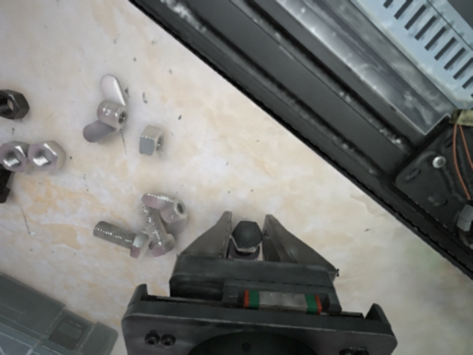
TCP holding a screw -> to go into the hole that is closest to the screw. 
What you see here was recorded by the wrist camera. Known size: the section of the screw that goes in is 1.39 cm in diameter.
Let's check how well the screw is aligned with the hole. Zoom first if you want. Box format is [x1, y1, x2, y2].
[200, 180, 300, 280]
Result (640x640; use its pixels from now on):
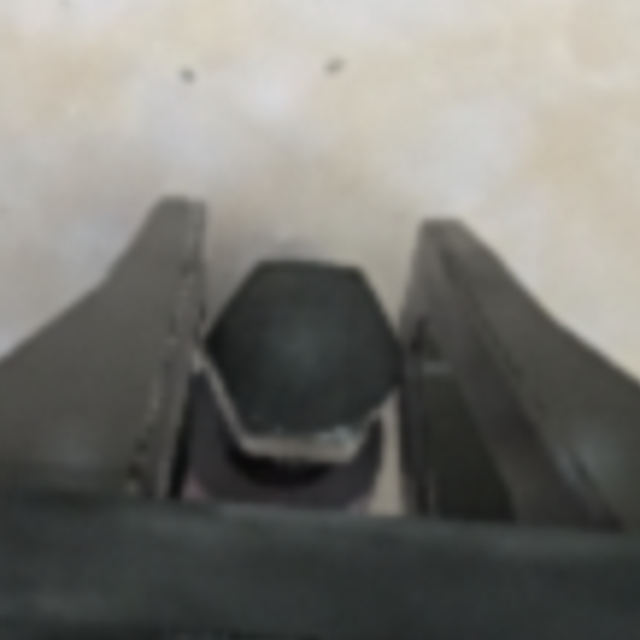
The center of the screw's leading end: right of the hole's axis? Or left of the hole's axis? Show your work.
Leading end at (293, 423), hole at (281, 428)
Gap along the axis ≈ 1.9 mm
Pushed straight in, it lands at (292, 429)
Its miss has a component of 11.2 px right
Scale that way ≈ 7.35 px/mm
Offset = 11.2 / 7.35 = 1.5 mm
=> right
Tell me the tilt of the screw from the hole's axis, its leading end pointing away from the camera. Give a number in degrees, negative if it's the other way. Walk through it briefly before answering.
If it were straight, the screw would be seen about 29° from end-on
It's seen about 14° from end-on
Its rear end leans 29 - 14 = 15° closer to the camera, so its leading end points farther from the camera
=> +15
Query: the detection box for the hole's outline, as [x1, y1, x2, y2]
[217, 371, 344, 489]
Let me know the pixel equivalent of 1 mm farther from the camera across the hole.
6.7
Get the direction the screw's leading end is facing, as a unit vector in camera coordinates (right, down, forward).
[-0.02, 0.50, 0.87]
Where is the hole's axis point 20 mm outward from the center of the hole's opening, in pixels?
(295, 351)
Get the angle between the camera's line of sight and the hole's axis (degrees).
29 degrees
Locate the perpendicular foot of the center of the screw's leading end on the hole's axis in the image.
(282, 421)
